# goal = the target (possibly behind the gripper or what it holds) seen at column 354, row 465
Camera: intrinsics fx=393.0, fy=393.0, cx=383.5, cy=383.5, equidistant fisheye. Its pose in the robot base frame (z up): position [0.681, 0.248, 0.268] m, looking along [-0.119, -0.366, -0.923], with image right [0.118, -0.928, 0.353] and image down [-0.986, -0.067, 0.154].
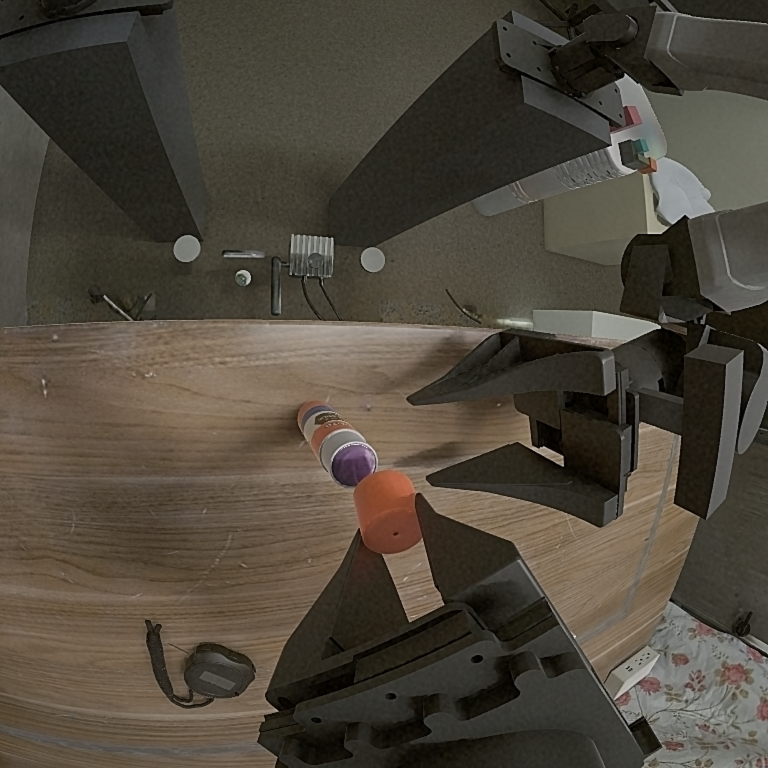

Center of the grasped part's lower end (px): (383, 494)
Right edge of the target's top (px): (378, 462)
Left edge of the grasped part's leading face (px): (352, 495)
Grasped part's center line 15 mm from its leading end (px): (390, 517)
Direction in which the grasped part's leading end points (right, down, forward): [-0.20, -0.42, 0.89]
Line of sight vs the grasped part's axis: 43 degrees
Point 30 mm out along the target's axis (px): (374, 490)
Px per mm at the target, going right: 2.0
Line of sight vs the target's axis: 26 degrees
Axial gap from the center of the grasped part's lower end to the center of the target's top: 23.2 mm
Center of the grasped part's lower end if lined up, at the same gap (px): (369, 484)
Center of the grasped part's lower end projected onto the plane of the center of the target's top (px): (366, 475)
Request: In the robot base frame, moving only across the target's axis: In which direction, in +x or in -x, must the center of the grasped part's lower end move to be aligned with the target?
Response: +x
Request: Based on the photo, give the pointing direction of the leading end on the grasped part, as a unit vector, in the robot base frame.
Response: [0.28, -0.11, -0.95]
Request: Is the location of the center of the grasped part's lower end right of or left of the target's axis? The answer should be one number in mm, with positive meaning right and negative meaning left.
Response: 6.3
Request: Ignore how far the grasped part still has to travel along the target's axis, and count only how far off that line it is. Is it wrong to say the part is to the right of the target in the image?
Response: No
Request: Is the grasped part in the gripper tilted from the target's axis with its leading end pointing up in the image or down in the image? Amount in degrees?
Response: 16 degrees up
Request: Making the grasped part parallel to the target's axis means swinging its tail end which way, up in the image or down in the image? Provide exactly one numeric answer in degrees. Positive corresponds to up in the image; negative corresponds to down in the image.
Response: 16
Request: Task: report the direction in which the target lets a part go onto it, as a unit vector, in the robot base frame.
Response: [0.00, 0.00, -1.00]
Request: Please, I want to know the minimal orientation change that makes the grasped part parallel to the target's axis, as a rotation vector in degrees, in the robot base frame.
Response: [7, 17, 0]
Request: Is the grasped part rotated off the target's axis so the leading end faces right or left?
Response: Right
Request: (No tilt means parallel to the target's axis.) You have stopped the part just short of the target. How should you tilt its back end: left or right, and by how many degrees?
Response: Right, 8°
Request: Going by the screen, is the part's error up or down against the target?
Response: The error is down on the screen.
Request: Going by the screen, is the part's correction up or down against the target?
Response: The correction is up on the screen.
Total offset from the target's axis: 8.6 mm
